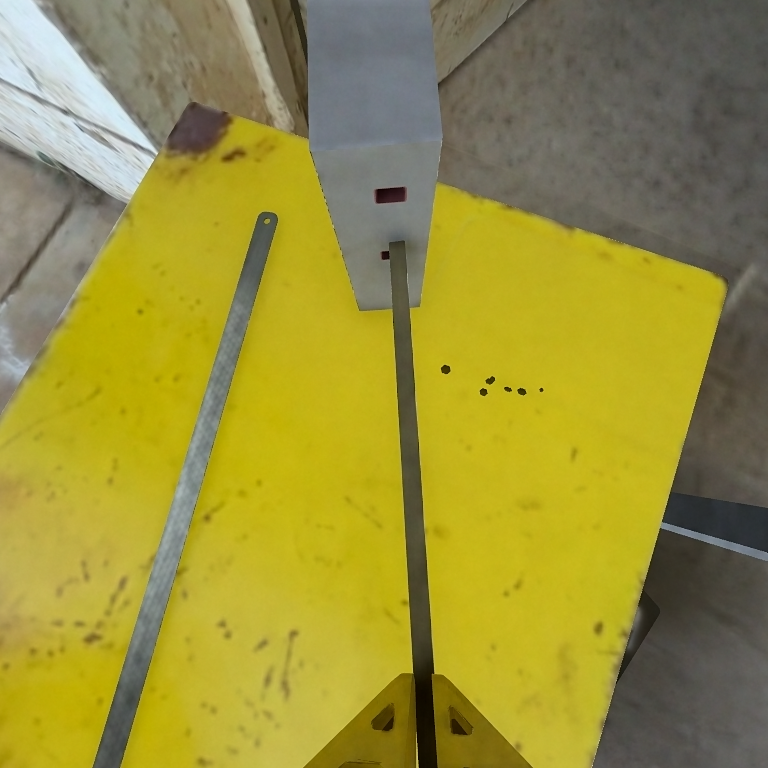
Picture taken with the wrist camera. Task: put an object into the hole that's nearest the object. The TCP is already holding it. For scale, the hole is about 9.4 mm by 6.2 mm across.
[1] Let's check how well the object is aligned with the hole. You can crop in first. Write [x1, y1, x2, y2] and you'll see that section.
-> [350, 170, 500, 320]
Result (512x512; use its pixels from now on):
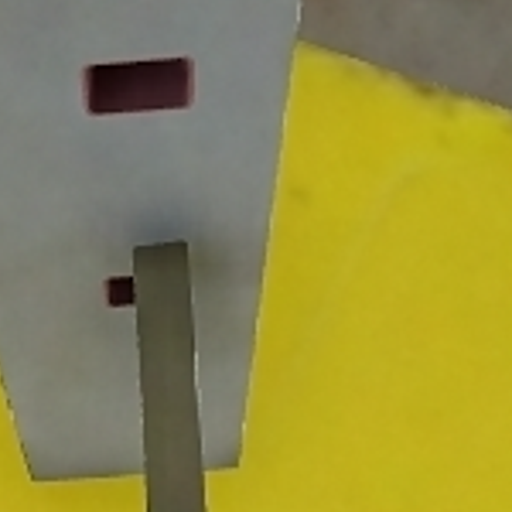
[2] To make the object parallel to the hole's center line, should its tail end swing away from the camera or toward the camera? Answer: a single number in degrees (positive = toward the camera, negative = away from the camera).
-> -1
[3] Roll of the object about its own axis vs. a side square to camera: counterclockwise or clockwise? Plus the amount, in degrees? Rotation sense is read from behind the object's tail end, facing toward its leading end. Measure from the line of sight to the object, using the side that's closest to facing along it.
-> Unclear from this view: probably between 19 deg clockwise and 9 deg counterclockwise. A closer look or another angle would help.
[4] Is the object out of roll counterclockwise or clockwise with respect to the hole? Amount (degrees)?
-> Hard to tell from this view: probably between 10 deg clockwise and 18 deg counterclockwise. A closer look or another angle would help.
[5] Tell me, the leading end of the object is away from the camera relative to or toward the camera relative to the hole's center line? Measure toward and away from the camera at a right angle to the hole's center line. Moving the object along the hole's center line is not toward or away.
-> Toward
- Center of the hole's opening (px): (147,290)
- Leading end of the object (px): (160,249)
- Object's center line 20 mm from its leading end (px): (170,416)
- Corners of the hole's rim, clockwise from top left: (106,278), (186,272), (186,301), (109,306)
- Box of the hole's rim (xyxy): [106, 272, 186, 306]
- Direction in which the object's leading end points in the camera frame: [-0.05, -0.98, 0.20]
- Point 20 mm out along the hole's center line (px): (156,447)
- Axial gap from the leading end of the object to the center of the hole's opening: 1.1 mm
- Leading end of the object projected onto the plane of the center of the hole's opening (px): (159,240)
